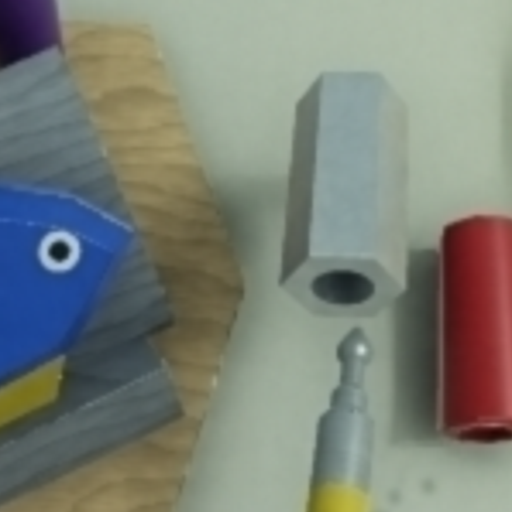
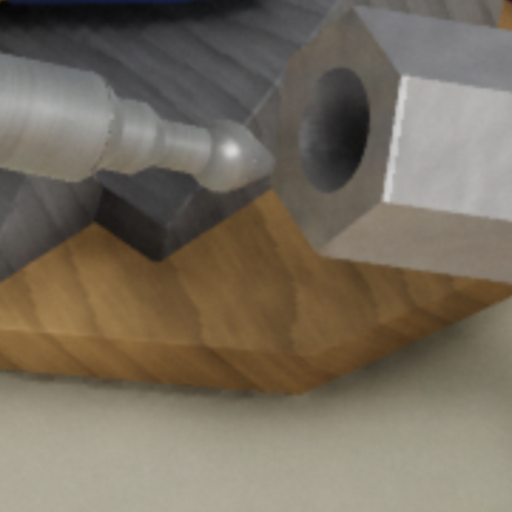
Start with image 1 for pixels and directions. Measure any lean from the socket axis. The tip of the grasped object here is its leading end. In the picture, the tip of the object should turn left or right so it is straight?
left
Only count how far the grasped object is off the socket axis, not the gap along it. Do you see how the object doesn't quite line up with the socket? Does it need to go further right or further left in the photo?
It needs to go further left.
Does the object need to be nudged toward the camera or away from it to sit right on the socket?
Toward it
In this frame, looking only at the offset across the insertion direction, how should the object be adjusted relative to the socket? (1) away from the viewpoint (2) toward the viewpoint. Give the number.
2
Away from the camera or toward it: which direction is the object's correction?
Toward the camera.
